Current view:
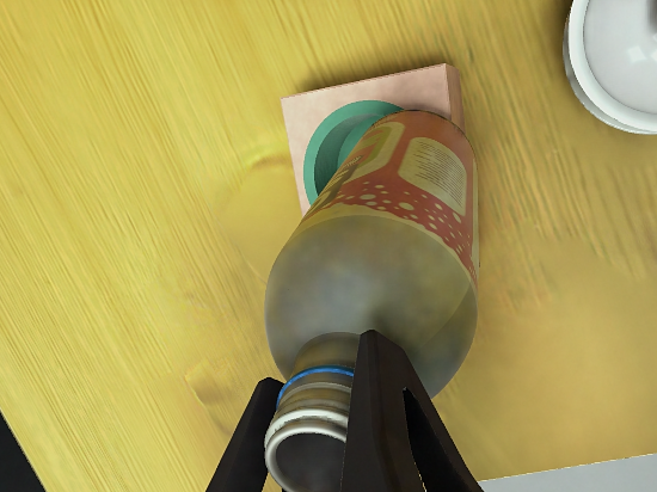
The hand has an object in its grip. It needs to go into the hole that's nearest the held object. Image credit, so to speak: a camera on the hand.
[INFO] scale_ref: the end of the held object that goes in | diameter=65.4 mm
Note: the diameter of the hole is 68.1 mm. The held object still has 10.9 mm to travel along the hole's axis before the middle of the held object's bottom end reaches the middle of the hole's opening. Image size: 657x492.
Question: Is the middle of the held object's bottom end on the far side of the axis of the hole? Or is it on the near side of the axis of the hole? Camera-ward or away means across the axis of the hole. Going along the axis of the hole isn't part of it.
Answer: near side
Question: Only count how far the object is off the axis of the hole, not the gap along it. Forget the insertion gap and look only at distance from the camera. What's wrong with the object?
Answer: Too close to the camera.
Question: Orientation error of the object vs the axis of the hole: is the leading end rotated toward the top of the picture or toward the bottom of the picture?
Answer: up
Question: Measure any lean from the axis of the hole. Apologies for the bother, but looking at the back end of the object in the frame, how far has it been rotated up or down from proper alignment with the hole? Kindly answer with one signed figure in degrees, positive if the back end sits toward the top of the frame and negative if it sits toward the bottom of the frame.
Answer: -15°
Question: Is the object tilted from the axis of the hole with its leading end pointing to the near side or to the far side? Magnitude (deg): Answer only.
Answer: 4 deg to the far side
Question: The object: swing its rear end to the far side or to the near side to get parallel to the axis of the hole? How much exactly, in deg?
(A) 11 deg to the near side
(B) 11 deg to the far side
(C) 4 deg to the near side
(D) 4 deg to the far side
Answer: D
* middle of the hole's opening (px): (369, 177)
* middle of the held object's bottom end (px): (413, 173)
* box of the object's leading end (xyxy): [352, 109, 477, 230]
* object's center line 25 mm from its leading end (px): (408, 189)
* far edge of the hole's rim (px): (317, 196)
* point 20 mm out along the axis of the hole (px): (357, 181)
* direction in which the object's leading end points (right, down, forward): [0.17, -0.50, 0.85]
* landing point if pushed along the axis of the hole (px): (418, 171)
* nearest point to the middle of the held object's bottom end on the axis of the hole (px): (363, 180)
